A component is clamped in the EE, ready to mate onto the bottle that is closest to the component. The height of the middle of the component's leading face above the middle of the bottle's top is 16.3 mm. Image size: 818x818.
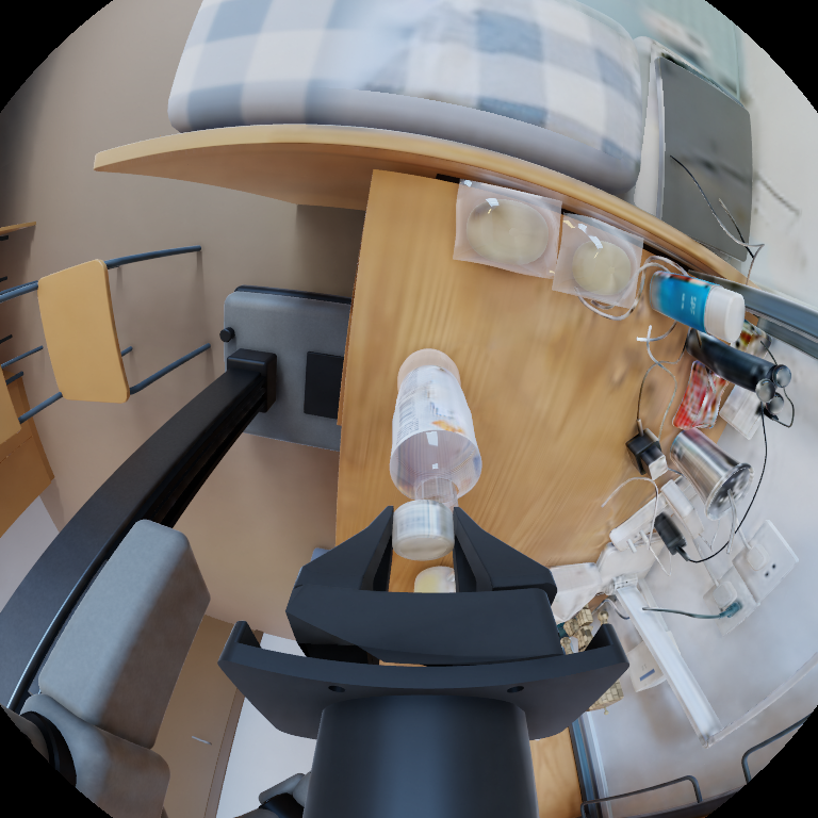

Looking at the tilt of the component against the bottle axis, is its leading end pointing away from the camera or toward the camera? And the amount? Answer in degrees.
Toward, 12°

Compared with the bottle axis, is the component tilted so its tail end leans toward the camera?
No

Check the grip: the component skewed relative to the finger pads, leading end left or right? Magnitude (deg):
Left, 2°

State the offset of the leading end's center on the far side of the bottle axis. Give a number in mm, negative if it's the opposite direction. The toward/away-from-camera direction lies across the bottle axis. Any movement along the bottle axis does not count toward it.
-12.7

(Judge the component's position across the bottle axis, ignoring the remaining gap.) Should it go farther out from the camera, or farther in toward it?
Farther out from the camera, 12.7 mm.

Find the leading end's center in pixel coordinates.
[422, 514]

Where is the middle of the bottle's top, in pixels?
[436, 509]

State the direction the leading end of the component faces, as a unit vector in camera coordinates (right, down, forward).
[0.00, -0.63, 0.77]

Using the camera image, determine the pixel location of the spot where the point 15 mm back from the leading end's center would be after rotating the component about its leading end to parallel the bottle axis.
[422, 537]

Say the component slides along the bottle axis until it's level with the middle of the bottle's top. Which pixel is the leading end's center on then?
[422, 493]
